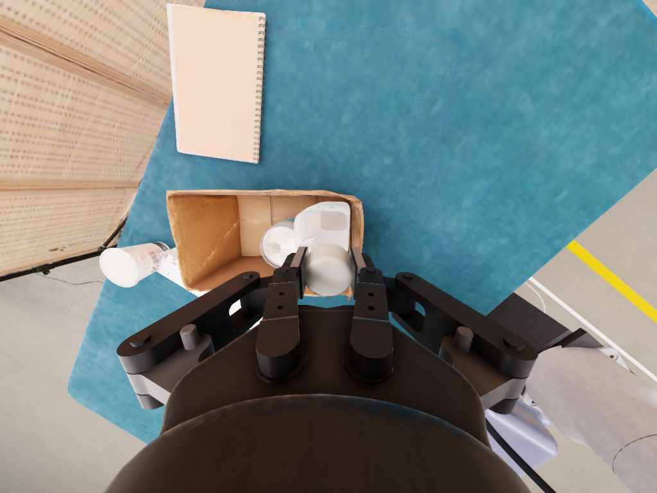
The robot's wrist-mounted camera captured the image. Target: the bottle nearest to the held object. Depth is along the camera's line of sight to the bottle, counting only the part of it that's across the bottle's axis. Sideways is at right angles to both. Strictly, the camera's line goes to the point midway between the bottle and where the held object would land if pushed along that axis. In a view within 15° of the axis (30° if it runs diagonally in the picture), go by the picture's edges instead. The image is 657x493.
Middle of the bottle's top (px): [311, 257]
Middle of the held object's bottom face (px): [328, 262]
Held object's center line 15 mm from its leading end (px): [328, 273]
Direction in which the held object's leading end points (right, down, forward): [0.02, -0.43, 0.90]
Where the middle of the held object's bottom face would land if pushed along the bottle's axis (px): [330, 256]

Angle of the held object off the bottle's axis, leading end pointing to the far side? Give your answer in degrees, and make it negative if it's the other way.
-6

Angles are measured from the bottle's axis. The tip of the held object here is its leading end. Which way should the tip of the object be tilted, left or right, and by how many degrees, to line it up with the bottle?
Right, 9 degrees

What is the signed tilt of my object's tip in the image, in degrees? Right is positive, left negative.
-9°

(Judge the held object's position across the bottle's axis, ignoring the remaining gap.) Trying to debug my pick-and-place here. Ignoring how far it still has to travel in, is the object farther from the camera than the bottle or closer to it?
Closer

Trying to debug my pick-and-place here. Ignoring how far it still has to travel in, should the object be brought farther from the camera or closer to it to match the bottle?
Farther
